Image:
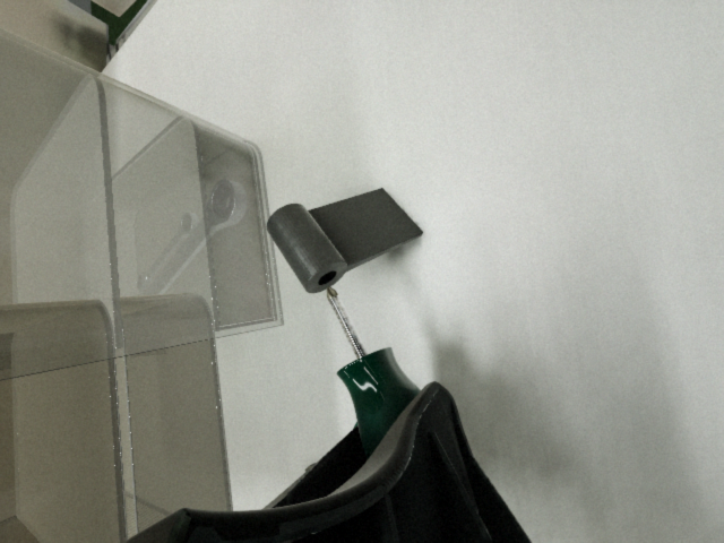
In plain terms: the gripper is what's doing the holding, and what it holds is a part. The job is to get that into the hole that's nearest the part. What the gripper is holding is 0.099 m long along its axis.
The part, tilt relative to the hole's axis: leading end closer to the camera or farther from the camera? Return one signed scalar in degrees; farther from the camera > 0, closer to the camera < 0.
-2
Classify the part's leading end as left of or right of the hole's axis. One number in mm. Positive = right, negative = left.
-2.3
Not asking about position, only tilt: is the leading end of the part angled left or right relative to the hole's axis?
Right
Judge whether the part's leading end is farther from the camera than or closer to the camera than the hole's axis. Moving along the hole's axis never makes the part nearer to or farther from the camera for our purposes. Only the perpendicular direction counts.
Farther
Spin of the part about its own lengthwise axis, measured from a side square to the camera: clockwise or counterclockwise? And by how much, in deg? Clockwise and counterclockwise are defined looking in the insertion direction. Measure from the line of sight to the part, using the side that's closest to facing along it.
Can't tell exactly from this view: probably between 52° clockwise and 7° clockwise. A closer look or another angle would help.
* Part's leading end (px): (328, 287)
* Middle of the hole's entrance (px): (327, 278)
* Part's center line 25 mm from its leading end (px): (349, 330)
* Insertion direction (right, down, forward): [-0.56, -0.74, 0.36]
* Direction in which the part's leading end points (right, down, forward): [-0.45, -0.82, 0.34]
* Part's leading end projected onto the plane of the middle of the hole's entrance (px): (326, 284)
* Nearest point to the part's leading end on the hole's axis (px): (329, 281)
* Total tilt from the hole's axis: 8°
